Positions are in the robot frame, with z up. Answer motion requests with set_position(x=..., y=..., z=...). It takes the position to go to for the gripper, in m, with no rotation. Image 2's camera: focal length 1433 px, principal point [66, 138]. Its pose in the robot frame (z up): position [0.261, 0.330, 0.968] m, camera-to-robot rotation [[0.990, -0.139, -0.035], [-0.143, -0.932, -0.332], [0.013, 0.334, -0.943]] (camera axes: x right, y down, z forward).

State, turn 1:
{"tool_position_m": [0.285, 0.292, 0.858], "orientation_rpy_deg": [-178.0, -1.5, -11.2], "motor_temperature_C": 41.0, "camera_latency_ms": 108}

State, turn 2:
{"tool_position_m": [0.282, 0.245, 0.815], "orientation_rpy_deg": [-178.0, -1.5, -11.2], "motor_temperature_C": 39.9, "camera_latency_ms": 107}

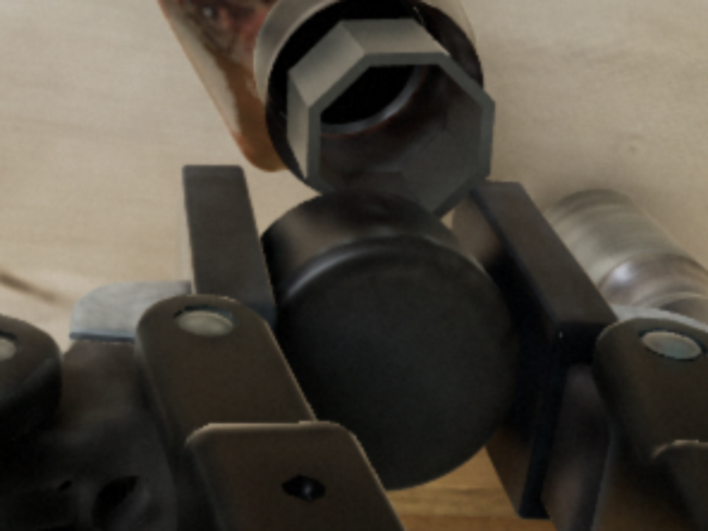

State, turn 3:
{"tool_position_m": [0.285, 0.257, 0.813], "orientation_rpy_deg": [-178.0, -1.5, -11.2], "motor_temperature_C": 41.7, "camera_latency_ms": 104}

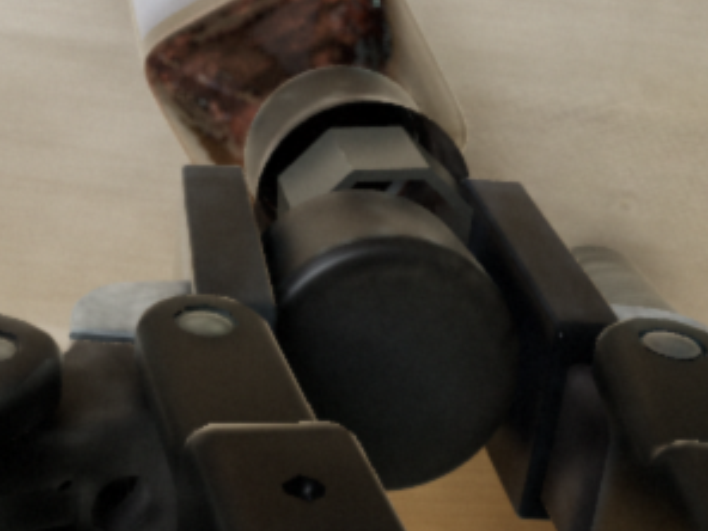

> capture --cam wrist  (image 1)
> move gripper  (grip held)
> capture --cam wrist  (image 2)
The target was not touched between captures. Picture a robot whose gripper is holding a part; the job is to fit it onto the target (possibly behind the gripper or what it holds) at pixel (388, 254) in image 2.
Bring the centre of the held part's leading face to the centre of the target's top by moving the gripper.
set_position(x=0.290, y=0.261, z=0.810)
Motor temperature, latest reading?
41.7 C
